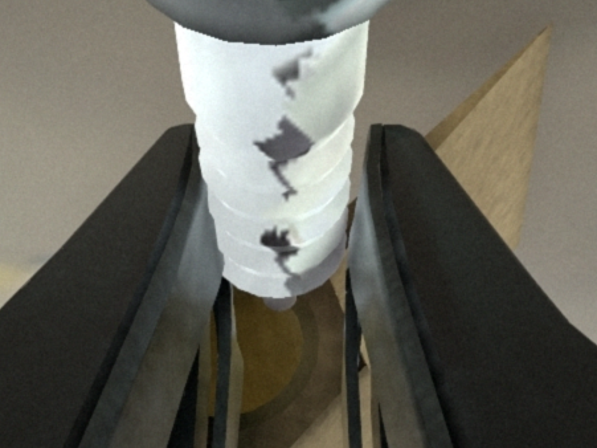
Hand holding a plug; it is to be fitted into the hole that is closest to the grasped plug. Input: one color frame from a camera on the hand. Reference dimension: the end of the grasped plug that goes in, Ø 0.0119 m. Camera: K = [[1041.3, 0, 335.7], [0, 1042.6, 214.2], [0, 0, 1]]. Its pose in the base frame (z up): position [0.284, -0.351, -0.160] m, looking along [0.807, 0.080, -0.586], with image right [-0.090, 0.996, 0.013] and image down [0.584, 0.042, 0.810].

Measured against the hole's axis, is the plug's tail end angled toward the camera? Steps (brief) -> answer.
If it were straight, the plug would be seen about 32° from end-on
It's seen about 31° from end-on
Its tail end leans 32 - 31 = 1° toward the camera, so its leading end points away from the camera
=> yes

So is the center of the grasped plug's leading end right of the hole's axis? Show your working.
Leading end at [279, 296], hole at [225, 345]
Gap along the axis ≈ 5.3 mm
Pushed straight in, it lands at [285, 326]
Its miss has a component of 62.6 px right
Scale that way ≈ 10.98 px/mm
Offset = 62.6 / 10.98 = 5.7 mm
=> yes

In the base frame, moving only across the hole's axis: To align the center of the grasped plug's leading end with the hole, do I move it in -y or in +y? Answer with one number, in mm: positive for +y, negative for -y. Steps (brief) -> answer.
Move right ≈ -5.7 mm, along [-0.14, 0.96, -0.24]
Move away from the camera ≈ -0.4 mm, along [0.03, -0.24, -0.97]
y: -5.7 × 0.96 + -0.4 × -0.24 = -5.4 mm
=> -5.4

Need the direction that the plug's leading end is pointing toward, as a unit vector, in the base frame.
[1.00, 0.06, -0.01]

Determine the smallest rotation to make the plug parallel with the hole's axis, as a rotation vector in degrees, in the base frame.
[0, -1, 5]

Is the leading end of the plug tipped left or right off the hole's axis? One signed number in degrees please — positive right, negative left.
-5

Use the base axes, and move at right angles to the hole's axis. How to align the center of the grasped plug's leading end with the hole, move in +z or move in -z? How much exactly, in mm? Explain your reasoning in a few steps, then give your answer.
Move right ≈ -5.7 mm, along [-0.14, 0.96, -0.24]
Move away from the camera ≈ -0.4 mm, along [0.03, -0.24, -0.97]
z: -5.7 × -0.24 + -0.4 × -0.97 = 1.8 mm
=> +z, 1.8 mm

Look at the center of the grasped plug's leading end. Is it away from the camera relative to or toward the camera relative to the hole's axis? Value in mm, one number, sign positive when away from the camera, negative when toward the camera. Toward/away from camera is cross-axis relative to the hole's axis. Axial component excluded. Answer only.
0.4

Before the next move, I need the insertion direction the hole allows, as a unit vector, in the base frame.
[0.99, 0.15, 0.00]
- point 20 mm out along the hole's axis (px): [188, 217]
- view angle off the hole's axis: 30°
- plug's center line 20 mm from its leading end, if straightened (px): [251, 151]
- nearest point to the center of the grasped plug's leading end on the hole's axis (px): [217, 316]
